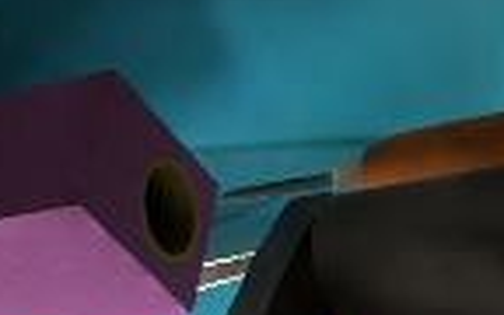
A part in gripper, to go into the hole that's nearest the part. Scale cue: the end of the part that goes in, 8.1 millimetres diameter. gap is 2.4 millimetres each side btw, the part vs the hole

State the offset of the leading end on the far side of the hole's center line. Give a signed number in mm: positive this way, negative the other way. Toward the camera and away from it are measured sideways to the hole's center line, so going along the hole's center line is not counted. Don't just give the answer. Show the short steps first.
Leading end at (219, 198), hole at (170, 210)
Gap along the axis ≈ 8.3 mm
Pushed straight in, it lands at (169, 207)
Its miss has a component of 0.2 px toward the camera
Scale that way ≈ 3.75 px/mm
Offset = 0.2 / 3.75 = 0.1 mm
Answer: -0.1

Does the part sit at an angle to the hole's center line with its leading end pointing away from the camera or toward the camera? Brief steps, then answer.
If it were straight, the part would be seen about 60° from end-on
It's seen about 54° from end-on
Its back end leans 60 - 54 = 6° toward the camera, so its leading end points away from the camera
Answer: away
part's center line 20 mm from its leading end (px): (339, 177)
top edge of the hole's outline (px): (162, 165)
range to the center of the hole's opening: 22.9 cm
